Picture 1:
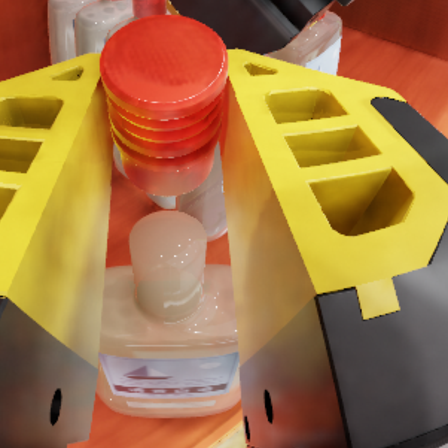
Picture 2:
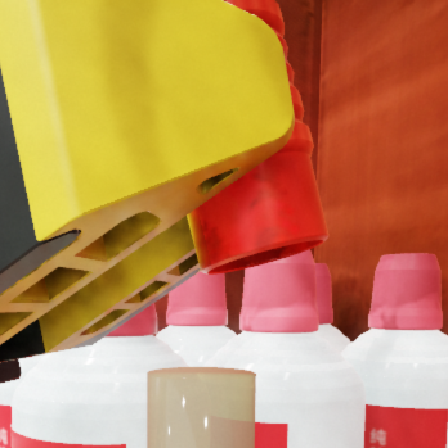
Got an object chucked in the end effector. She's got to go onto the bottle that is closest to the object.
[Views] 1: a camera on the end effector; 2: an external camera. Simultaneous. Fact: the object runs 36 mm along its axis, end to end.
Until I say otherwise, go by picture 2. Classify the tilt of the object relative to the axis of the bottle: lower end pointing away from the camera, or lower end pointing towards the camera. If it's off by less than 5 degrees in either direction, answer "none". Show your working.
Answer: If it were straight, the object would be seen about 94° from end-on
It's seen about 96° from end-on
Its tail end leans 96 - 94 = 2° away from the camera, so its lower end points towards the camera
=> none

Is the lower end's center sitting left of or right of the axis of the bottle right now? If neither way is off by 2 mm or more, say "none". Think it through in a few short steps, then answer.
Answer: Lower end at (264, 258), bottle at (201, 372)
Gap along the axis ≈ 19.0 mm
Pushed straight on, it lands at (262, 375)
Its miss has a component of 60.8 px right
Scale that way ≈ 6.02 px/mm
Offset = 60.8 / 6.02 = 10.1 mm
=> Right

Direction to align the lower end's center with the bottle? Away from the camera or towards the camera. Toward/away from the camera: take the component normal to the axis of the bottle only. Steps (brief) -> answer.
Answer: Picture 2: lower end at (264, 258), bottle at (201, 372)
Picture 1: lower end at (167, 158), bottle at (167, 238)
Let g be the gap along the axis, d the offset away from picture 2's camera, and s the offset to the right in picture 2
s ≈ 10.1 mm
In picture 2 it looks 18.6 mm out along the axis: 0.99 g + 0.12 d - 0.01 s = 18.6
In picture 1 it looks 0.5 mm across the axis (right is positive): -0.99 d - 0.14 s = 0.5
Solving: g = 19.1 mm, d = -1.9 mm
=> Away

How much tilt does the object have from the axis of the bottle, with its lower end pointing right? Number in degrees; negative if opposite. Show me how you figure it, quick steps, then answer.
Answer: Lower end at (264, 258)
10 mm back along its center line: (249, 197)
If it were straight, that would be at (265, 194)
The difference has a component of 16.2 px left
At about 6.34 px/mm, that's 16.2 / 6.34 = 2.6 mm
Its tail end leans asin(2.6 / 10) = 15° that way, so its lower end points right
=> 15
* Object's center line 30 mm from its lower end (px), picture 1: (164, 78)
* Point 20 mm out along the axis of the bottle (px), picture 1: (166, 188)
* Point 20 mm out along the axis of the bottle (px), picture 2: (202, 253)
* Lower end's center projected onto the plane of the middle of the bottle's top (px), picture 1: (169, 207)

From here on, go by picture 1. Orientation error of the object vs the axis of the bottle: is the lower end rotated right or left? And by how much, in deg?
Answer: 0 degrees
